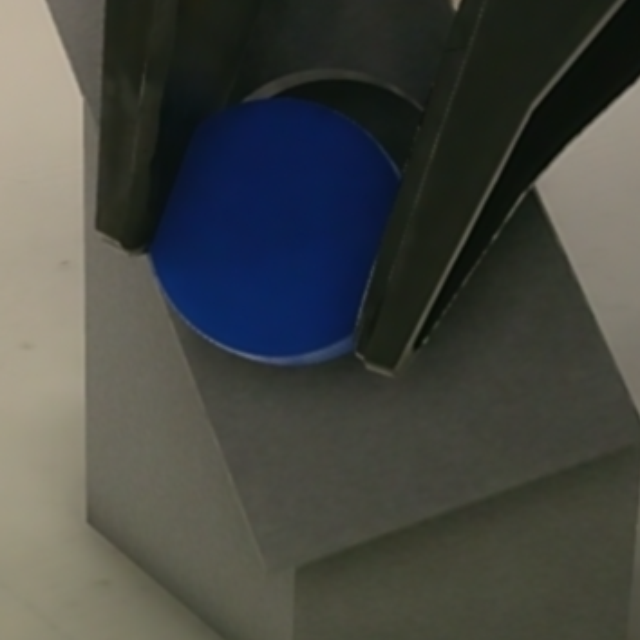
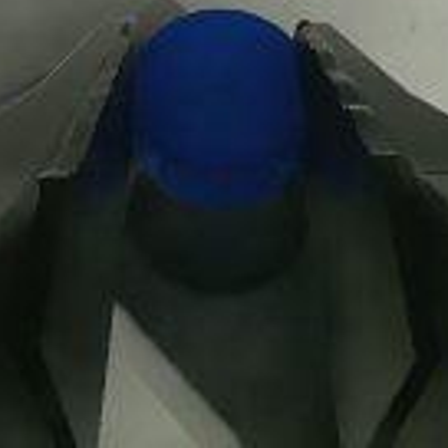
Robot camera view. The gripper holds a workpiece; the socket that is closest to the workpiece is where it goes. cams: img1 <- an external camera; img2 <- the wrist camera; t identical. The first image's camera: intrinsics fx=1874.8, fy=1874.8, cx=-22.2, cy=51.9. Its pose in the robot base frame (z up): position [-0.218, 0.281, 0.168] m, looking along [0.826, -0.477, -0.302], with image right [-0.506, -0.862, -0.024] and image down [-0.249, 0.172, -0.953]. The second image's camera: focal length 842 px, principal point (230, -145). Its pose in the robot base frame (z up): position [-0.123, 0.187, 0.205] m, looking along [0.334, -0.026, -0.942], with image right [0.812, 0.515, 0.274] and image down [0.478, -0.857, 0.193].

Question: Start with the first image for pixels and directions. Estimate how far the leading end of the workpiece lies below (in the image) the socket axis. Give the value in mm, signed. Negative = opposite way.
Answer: 6

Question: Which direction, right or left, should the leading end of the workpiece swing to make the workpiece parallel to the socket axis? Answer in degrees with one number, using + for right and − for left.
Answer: 0
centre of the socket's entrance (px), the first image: (325, 197)
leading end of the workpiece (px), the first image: (288, 236)
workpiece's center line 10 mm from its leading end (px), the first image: (275, 226)
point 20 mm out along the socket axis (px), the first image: (302, 177)
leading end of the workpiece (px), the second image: (219, 120)
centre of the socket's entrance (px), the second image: (218, 194)
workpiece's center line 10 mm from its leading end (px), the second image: (220, 86)
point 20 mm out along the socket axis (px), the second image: (220, 131)
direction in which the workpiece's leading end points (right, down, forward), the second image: [-0.02, 0.75, 0.66]
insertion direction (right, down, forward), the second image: [-0.02, 0.76, 0.65]
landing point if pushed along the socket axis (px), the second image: (218, 158)
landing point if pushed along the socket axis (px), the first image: (304, 246)

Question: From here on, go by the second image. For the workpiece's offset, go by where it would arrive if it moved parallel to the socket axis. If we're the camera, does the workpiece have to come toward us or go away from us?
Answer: toward us

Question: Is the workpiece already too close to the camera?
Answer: No
